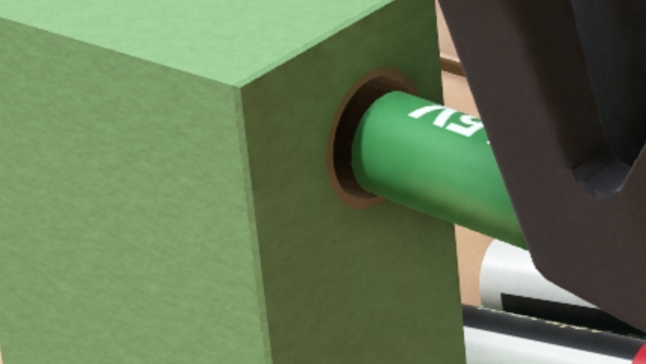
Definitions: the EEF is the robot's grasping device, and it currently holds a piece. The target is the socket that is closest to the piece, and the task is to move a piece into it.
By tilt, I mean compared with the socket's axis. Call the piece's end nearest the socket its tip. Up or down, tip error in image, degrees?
Up 2.7°
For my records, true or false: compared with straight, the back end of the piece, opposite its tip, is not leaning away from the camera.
False
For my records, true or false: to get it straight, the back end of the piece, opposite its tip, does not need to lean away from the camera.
True
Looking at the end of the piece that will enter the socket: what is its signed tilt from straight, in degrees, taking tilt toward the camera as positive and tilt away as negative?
2.5°
